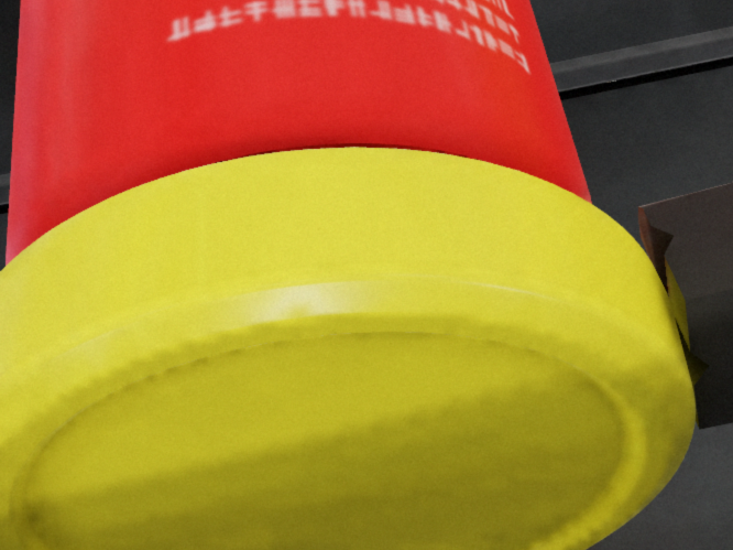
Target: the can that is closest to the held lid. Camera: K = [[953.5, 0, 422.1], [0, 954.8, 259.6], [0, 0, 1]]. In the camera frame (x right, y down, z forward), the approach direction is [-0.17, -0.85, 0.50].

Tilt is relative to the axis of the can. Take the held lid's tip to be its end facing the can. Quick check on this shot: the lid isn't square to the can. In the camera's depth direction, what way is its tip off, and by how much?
Away from the camera, 9°
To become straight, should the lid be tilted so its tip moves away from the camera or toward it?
It should be tilted so its tip moves toward the camera.
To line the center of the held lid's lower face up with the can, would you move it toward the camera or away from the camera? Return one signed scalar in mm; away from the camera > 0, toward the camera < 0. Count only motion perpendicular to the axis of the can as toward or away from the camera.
+4.4
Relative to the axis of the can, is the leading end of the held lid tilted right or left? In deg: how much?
right, 2 degrees
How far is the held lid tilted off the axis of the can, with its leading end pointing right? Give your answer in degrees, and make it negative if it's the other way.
+2
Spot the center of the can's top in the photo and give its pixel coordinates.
(317, 307)
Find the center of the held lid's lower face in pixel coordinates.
(330, 392)
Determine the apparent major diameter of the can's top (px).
561 px
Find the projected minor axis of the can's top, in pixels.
266 px
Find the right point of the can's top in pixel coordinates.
(579, 272)
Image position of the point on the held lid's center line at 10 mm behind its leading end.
(338, 479)
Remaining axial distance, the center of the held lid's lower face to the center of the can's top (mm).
12.7 mm
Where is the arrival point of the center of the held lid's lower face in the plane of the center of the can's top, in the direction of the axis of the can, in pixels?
(316, 288)
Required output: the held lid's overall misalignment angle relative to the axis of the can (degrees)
9 degrees
